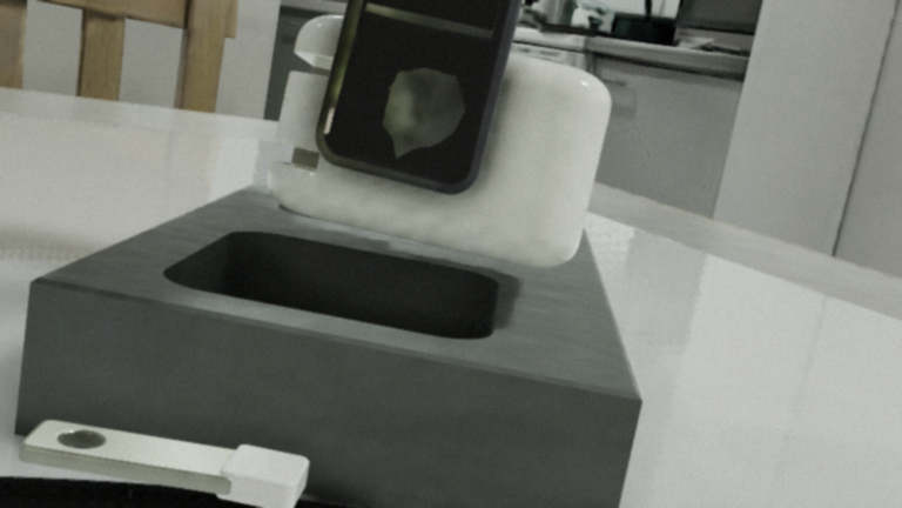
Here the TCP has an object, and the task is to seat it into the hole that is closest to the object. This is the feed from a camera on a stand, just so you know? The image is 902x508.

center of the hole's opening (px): (348, 278)
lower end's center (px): (422, 235)
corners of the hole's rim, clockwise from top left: (146, 280), (240, 226), (501, 276), (492, 347)
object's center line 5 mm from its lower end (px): (429, 204)
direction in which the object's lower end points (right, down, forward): [-0.22, 0.97, 0.07]
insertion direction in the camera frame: [-0.18, 0.97, 0.19]
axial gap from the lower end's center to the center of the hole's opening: 7 mm
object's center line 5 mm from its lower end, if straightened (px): (427, 204)
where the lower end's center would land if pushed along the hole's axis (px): (413, 282)
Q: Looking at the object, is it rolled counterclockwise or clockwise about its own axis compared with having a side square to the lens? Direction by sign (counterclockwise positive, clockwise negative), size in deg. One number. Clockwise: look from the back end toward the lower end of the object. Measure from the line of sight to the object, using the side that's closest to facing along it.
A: -3
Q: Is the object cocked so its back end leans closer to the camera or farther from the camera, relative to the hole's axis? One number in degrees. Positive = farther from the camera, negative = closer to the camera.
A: 7
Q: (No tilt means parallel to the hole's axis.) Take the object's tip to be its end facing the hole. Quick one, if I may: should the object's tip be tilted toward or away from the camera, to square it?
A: Away
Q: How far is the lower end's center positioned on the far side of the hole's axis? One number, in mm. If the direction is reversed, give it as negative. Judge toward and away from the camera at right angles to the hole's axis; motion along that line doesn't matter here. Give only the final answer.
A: 5
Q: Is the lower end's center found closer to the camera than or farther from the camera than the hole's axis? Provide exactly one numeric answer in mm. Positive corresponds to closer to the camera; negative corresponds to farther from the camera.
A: -5
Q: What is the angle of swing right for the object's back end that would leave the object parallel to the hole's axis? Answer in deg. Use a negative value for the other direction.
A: -3
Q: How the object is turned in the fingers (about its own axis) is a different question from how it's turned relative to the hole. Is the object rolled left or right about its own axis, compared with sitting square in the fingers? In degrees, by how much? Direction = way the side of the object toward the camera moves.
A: 4° left
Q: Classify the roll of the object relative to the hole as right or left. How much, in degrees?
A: 1° right
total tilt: 7°
